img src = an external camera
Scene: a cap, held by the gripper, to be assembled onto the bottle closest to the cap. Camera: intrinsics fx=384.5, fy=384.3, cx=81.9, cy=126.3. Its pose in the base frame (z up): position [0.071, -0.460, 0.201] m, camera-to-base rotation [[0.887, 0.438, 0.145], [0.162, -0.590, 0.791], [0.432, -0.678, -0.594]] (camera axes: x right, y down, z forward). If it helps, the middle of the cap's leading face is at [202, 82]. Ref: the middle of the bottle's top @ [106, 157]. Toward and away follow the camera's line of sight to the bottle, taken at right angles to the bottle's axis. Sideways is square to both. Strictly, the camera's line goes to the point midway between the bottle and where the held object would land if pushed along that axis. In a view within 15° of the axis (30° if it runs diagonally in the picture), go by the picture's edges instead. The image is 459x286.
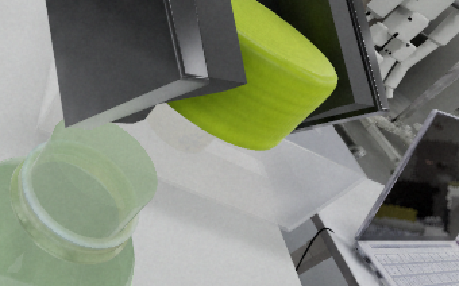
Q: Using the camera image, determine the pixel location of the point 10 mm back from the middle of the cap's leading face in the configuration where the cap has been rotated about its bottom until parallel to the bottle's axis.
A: [243, 33]
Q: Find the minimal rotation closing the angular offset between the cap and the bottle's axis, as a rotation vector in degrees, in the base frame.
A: [1, 0, 0]
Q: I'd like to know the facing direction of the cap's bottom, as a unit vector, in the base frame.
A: [-0.01, -0.02, -1.00]
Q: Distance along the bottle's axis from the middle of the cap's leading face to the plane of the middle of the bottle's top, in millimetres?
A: 27 mm
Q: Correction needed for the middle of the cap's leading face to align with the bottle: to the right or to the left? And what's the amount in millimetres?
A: Left, 6 mm
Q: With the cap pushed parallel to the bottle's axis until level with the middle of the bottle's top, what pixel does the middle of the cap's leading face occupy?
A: [124, 177]
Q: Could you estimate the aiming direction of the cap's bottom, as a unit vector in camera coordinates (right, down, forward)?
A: [-0.44, 0.69, 0.58]
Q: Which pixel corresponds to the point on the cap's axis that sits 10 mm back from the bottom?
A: [243, 33]
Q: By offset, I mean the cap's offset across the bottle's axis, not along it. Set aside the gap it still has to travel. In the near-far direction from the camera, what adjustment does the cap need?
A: Move it farther from the camera.
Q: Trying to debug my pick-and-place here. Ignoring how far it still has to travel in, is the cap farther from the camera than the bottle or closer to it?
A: Closer
